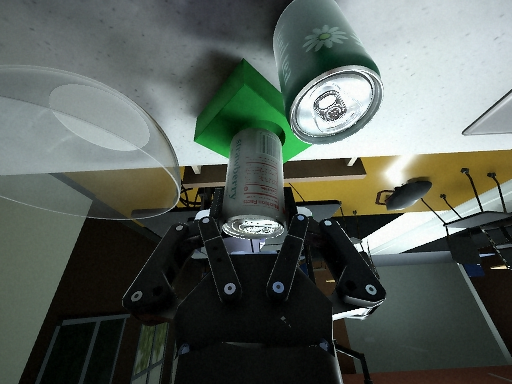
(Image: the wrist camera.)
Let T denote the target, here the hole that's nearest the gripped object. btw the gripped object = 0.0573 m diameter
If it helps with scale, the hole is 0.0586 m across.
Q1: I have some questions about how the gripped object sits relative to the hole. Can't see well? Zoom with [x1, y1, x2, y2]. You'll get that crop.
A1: [150, 80, 340, 270]
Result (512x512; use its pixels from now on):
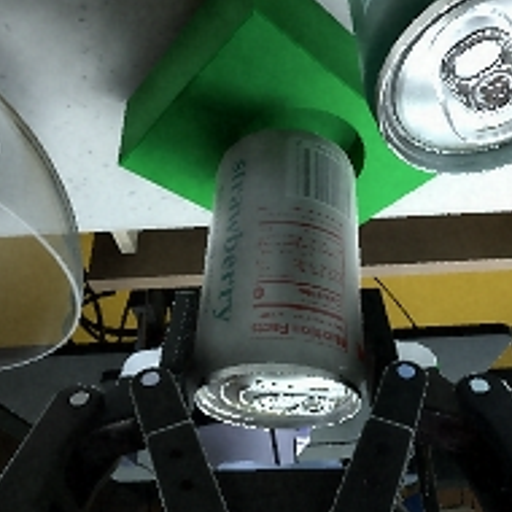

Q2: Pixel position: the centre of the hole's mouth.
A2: [296, 163]

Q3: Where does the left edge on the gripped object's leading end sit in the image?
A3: [231, 169]

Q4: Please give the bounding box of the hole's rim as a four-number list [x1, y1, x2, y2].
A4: [228, 107, 364, 207]

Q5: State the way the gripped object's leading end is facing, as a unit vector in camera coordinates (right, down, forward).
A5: [0.03, -0.86, 0.51]

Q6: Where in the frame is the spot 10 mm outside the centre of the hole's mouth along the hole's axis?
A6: [298, 181]

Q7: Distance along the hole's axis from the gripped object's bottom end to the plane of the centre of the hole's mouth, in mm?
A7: 3.6 mm

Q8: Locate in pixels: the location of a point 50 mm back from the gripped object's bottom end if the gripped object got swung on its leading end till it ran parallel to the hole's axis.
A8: [292, 266]

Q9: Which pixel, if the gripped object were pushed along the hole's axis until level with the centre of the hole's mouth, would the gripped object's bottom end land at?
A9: [285, 162]

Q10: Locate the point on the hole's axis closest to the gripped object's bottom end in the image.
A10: [297, 169]

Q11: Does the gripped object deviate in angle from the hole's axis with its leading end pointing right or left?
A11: Right

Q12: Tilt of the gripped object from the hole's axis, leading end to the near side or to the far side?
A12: Far side
